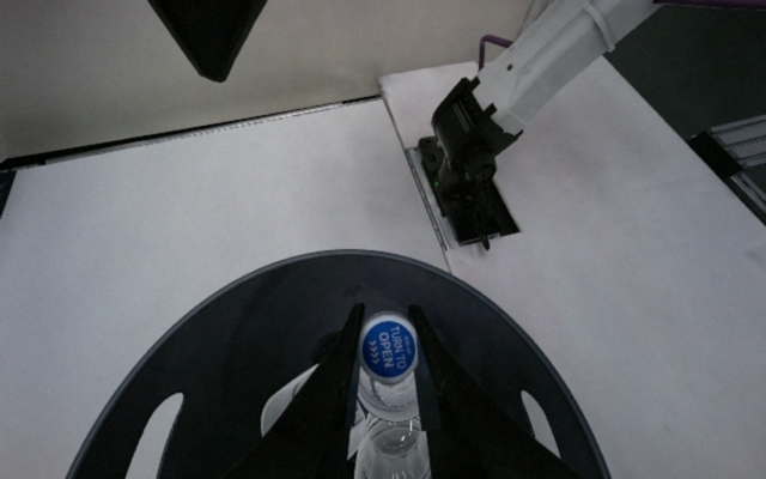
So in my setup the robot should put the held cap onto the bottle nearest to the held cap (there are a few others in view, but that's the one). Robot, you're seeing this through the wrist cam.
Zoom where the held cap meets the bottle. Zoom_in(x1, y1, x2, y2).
zoom_in(300, 260, 490, 450)
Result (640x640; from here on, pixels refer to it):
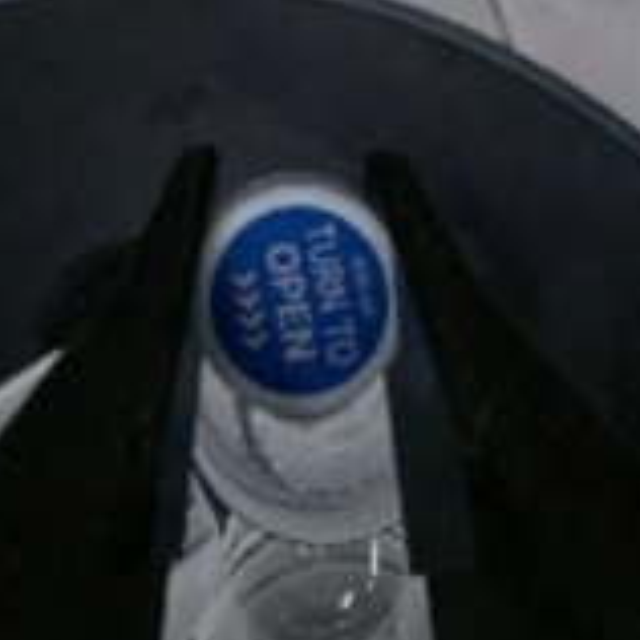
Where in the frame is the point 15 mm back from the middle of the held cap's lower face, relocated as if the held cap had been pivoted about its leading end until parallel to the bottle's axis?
[297, 275]
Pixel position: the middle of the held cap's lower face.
[295, 275]
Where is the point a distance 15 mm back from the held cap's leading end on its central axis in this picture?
[299, 296]
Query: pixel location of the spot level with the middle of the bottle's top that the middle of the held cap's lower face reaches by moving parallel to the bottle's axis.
[294, 274]
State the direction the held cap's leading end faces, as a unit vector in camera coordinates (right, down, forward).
[-0.02, 0.21, 0.98]
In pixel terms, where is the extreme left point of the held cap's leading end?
[195, 275]
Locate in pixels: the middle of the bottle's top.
[333, 408]
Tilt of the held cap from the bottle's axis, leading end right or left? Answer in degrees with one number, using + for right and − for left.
-1
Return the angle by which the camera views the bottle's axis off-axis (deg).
9°
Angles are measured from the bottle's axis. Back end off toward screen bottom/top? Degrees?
Toward screen bottom, 10°
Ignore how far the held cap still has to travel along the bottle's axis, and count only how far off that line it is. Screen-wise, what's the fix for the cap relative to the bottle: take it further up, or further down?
Take it further down on the screen.
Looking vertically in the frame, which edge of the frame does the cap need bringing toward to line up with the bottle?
The bottom edge
